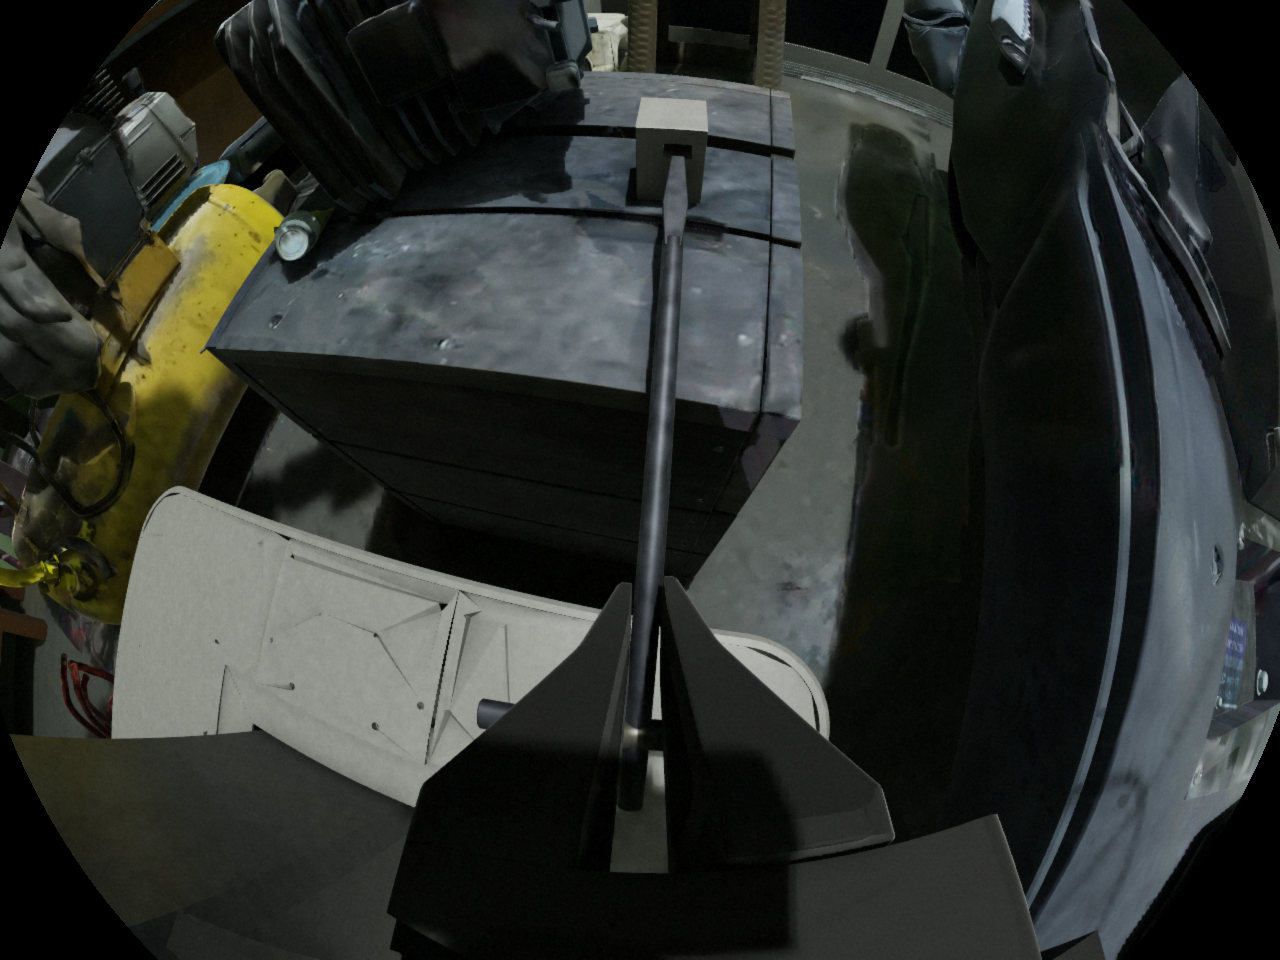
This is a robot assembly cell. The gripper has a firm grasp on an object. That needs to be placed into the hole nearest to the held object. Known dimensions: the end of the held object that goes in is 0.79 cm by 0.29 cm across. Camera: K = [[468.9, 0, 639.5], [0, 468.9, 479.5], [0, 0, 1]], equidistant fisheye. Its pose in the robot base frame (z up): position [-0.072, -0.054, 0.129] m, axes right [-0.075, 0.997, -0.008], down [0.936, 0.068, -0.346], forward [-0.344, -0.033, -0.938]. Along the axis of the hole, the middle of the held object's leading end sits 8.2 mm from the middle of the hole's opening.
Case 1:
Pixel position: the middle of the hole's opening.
[677, 151]

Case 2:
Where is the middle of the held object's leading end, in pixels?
[677, 156]

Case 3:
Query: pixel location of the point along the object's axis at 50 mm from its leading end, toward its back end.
[672, 245]

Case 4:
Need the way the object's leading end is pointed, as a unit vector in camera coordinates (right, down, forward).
[0.08, -0.97, 0.23]

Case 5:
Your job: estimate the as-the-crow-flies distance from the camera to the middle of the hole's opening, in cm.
20.6 cm

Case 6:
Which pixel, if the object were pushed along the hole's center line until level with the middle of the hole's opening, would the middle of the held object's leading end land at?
[678, 147]

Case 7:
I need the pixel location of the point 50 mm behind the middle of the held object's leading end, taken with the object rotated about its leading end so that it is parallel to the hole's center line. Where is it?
[674, 232]

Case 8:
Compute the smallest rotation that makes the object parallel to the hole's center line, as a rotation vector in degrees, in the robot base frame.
[0, -7, 0]

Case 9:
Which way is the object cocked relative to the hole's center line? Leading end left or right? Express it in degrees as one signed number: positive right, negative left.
0

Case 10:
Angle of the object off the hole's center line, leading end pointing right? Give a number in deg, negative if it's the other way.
0

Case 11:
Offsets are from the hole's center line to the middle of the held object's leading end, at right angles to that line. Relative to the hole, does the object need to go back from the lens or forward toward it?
Back from the lens, 2 mm.

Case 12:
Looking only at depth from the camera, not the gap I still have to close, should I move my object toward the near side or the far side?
Toward the far side.

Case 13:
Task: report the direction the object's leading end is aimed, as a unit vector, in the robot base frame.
[-0.99, 0.00, 0.12]

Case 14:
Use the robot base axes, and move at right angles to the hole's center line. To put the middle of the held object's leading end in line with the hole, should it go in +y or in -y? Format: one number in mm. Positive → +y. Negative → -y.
0

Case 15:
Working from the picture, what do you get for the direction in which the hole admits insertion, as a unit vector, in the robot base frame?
[-1.00, 0.00, 0.00]

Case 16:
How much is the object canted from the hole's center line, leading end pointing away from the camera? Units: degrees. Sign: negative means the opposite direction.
-7
